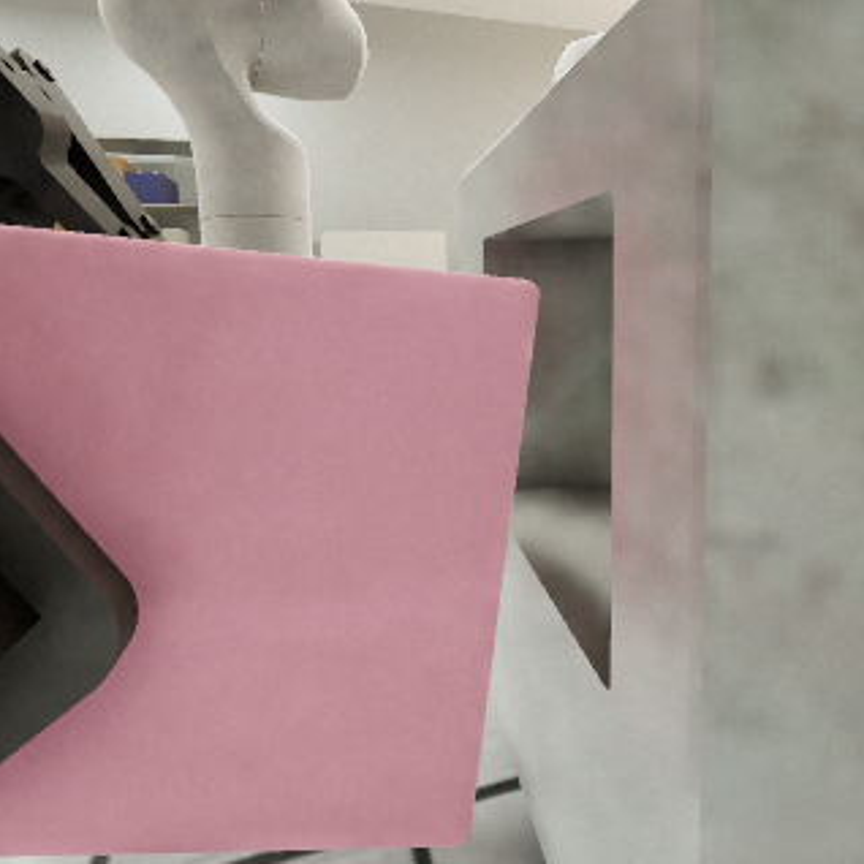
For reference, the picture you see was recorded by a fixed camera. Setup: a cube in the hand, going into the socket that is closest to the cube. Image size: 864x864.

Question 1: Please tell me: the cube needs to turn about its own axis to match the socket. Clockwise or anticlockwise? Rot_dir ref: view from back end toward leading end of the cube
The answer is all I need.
Clockwise
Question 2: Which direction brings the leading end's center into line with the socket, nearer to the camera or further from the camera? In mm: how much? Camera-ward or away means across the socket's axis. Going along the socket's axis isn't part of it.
Further, 5.2 mm
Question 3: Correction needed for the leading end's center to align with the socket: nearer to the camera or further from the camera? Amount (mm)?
Further, 5.2 mm
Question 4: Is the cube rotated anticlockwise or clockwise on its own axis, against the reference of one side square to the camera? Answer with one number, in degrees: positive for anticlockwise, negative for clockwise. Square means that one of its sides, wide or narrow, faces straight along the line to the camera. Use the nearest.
-17.5
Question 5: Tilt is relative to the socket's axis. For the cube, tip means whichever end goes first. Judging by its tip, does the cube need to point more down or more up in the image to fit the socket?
up
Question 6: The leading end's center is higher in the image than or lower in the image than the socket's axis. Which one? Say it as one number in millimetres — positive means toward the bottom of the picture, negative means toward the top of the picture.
10.4
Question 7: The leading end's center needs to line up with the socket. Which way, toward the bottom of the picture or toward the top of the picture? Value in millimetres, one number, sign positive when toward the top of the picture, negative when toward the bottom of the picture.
10.4
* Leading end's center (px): (459, 475)
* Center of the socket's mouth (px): (527, 396)
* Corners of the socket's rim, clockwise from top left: (482, 237), (613, 189), (611, 698), (486, 494)
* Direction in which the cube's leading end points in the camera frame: [0.99, 0.12, 0.12]
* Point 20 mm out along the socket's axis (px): (396, 404)
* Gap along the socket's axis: 12.3 mm
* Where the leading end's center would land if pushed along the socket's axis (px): (547, 469)
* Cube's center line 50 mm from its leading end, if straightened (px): (52, 507)
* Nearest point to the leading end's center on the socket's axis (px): (447, 401)
